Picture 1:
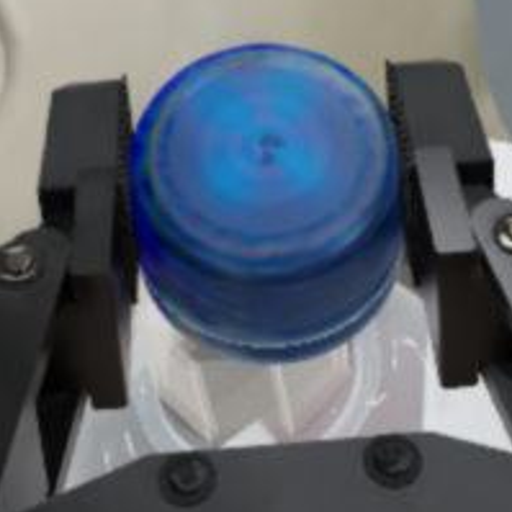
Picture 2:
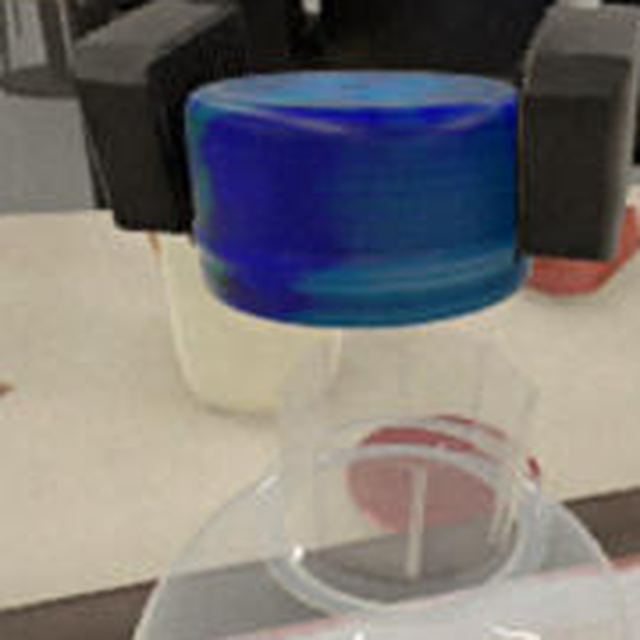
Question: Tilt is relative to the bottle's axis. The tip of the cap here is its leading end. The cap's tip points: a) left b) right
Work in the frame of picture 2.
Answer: b

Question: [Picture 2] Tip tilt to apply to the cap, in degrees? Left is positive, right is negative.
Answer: +4°

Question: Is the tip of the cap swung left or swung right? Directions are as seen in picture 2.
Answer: It's swung right.

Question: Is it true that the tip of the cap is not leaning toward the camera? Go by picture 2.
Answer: No

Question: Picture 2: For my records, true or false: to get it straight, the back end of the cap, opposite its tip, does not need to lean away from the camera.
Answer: True

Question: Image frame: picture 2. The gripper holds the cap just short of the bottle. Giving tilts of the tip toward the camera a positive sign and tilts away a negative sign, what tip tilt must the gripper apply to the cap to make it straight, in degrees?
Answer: -8°

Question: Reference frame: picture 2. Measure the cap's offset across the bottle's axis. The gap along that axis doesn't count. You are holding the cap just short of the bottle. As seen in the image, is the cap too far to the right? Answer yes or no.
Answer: No

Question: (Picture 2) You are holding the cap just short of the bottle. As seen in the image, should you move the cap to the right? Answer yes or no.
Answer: Yes

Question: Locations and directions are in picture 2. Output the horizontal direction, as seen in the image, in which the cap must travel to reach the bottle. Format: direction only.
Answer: right

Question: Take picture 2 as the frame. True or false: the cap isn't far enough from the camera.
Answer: False

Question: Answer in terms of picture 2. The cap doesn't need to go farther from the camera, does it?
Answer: No, it doesn't.
